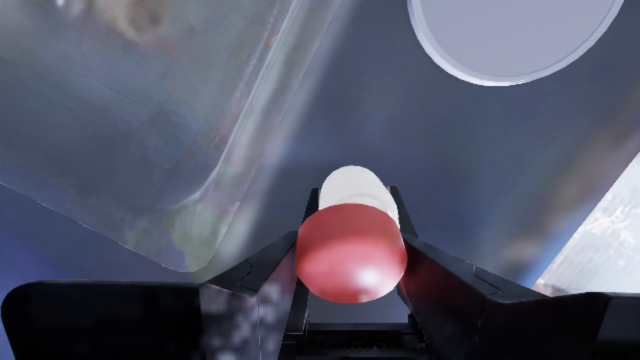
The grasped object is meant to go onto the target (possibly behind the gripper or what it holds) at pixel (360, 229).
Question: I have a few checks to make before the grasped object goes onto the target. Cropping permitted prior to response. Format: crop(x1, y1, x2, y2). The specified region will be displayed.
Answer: crop(260, 170, 420, 330)
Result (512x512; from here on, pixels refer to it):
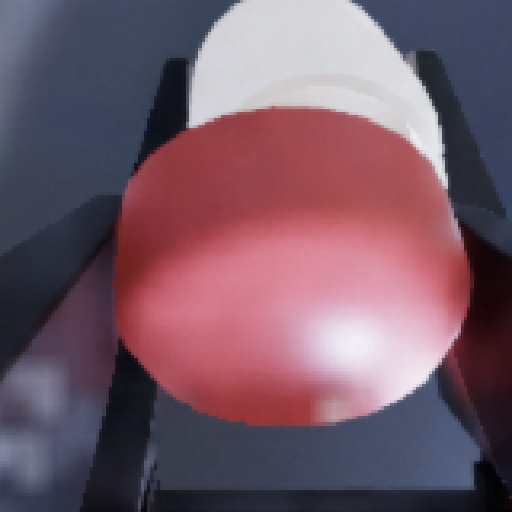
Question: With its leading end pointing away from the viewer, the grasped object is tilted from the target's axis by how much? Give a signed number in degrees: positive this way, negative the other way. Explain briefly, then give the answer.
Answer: Leading end at (281, 228)
10 mm back along its center line: (288, 294)
If it were straight, that would be at (286, 264)
The difference has a component of 33.8 px away from the viewer
At about 7.91 px/mm, that's 33.8 / 7.91 = 4.3 mm
Its tail end leans asin(4.3 / 10) = 25° that way, so its leading end points toward the viewer
Answer: -25
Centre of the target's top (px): (322, 191)
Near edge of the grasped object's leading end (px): (251, 108)
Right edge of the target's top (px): (446, 169)
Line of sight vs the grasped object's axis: 50°
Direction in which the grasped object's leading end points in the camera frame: [0.01, -0.59, 0.80]
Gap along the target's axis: 9.7 mm
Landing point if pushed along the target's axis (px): (278, 199)
